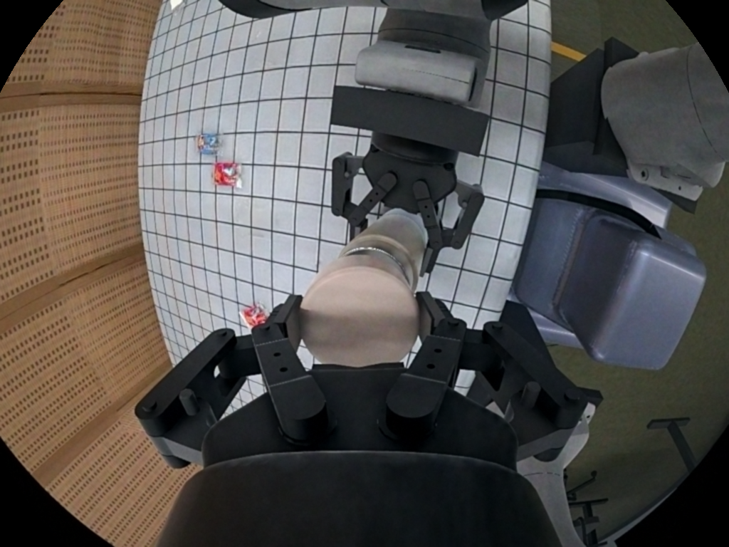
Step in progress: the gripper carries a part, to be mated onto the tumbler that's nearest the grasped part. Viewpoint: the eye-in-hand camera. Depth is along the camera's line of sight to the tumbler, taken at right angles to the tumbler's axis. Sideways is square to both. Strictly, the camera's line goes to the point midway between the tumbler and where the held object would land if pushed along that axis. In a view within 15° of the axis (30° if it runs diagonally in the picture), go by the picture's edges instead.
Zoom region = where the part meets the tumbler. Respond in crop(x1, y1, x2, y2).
crop(270, 230, 430, 390)
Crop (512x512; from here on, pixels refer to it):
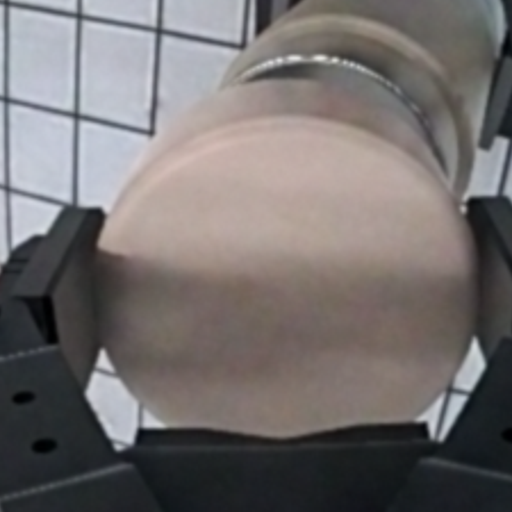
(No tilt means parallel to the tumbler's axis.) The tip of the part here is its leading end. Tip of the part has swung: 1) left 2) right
1
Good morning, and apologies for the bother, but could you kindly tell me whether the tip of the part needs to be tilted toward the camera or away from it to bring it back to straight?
Toward
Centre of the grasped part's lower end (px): (286, 245)
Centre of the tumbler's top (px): (316, 181)
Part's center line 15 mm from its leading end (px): (286, 282)
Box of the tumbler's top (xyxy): [192, 53, 449, 296]
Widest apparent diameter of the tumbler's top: 264 px
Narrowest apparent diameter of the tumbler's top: 233 px
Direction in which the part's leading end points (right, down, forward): [-0.02, -0.30, 0.95]
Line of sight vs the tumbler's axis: 28 degrees
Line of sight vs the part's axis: 24 degrees
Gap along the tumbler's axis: 29.2 mm
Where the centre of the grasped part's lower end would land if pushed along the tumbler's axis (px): (324, 183)
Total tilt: 17 degrees
